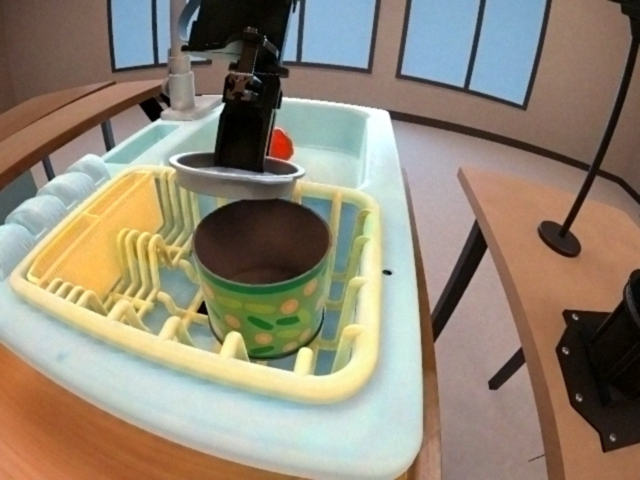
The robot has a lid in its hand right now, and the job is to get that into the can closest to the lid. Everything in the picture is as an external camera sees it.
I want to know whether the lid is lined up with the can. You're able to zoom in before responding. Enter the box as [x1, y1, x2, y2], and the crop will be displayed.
[90, 100, 360, 370]
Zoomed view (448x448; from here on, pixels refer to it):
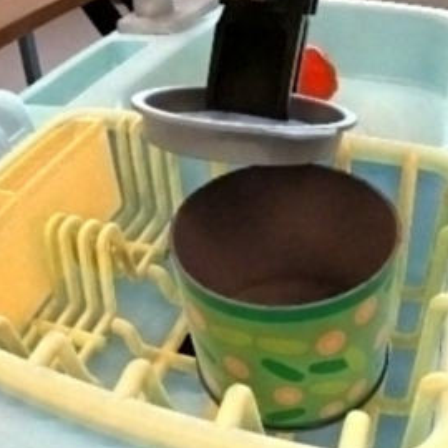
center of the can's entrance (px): (284, 223)
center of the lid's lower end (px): (241, 137)
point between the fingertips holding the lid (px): (256, 115)
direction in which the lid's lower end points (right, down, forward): [-0.17, 0.92, 0.36]
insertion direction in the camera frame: [-0.08, 0.78, 0.63]
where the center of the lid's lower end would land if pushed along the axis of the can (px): (244, 177)
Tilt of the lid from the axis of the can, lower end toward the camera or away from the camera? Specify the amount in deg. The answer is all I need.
toward, 15.4°
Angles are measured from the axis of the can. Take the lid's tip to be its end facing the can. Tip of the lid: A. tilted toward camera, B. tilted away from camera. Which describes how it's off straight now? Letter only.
A
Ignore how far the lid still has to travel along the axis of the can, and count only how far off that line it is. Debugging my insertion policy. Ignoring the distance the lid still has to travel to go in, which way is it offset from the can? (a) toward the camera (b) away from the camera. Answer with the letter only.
b
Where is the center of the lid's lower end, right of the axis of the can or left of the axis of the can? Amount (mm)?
left, 10.4 mm
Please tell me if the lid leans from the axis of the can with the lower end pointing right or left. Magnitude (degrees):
left, 8.9°
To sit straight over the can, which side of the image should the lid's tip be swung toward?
Right
